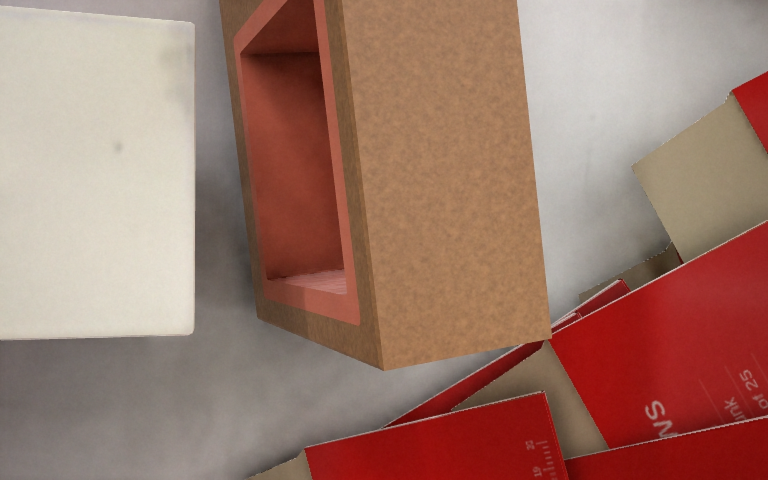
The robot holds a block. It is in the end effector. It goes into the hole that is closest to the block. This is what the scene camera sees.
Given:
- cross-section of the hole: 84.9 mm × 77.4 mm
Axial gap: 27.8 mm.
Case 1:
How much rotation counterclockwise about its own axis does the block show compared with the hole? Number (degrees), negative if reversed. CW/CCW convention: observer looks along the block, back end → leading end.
1
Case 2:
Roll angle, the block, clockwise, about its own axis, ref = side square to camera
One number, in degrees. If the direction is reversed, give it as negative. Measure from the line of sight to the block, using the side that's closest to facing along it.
-5
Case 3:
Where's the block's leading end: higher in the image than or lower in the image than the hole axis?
Lower
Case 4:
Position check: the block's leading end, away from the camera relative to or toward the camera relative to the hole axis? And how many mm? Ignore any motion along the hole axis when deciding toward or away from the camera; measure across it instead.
Away, 10.5 mm
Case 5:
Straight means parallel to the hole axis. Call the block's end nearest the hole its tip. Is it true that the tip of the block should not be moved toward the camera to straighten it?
Yes
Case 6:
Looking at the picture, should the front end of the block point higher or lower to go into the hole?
higher
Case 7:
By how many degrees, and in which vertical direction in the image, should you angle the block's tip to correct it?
7° up
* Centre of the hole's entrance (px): (284, 154)
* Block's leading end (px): (185, 191)
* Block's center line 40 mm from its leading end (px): (36, 187)
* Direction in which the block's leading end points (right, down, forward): [0.95, 0.01, 0.30]
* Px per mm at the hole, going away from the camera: 0.9
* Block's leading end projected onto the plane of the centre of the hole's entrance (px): (278, 182)
